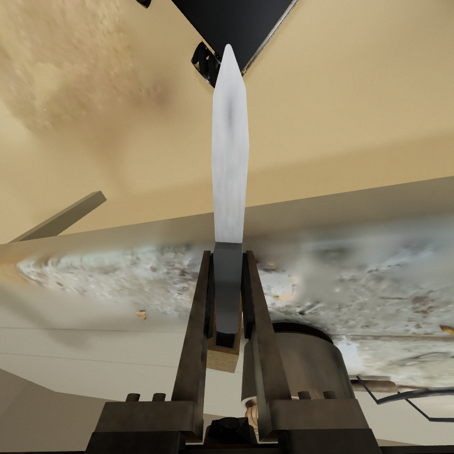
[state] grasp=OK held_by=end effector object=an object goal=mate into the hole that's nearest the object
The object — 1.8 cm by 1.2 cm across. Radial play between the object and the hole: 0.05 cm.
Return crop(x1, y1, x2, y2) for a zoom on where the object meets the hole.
crop(170, 280, 270, 380)
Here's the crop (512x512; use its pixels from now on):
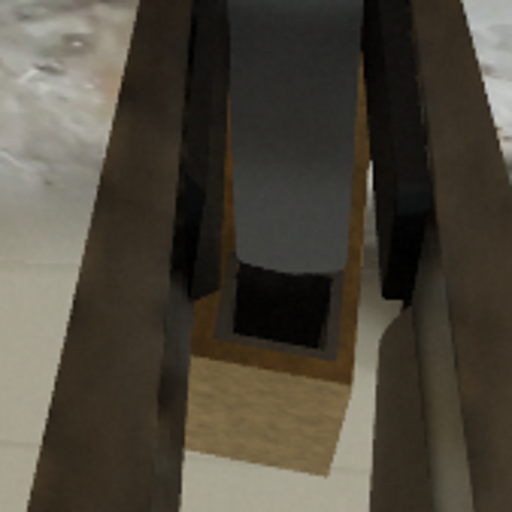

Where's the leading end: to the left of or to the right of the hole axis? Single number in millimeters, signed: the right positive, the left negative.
0.7

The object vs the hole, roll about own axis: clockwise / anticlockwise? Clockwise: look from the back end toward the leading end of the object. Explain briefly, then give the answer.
Across its leading end, its midline runs from (264, 234) to (323, 239)
Matched to the hole, that would run from (265, 232) to (323, 241)
So it's rolled about 3° anticlockwise
Answer: anticlockwise

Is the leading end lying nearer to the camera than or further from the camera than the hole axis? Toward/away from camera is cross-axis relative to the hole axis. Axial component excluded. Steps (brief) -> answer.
Leading end at (293, 236), hole at (280, 304)
Gap along the axis ≈ 33.8 mm
Pushed straight in, it lands at (281, 321)
Its miss has a component of 16.3 px nearer to the camera
Scale that way ≈ 5.66 px/mm
Offset = 16.3 / 5.66 = 2.9 mm
Answer: nearer

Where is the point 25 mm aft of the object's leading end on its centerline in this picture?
(294, 159)

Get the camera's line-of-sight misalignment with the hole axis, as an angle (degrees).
22

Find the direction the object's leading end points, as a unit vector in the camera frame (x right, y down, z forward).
[0.00, 0.80, 0.60]

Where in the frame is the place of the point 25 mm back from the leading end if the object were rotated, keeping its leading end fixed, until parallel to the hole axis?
(305, 159)
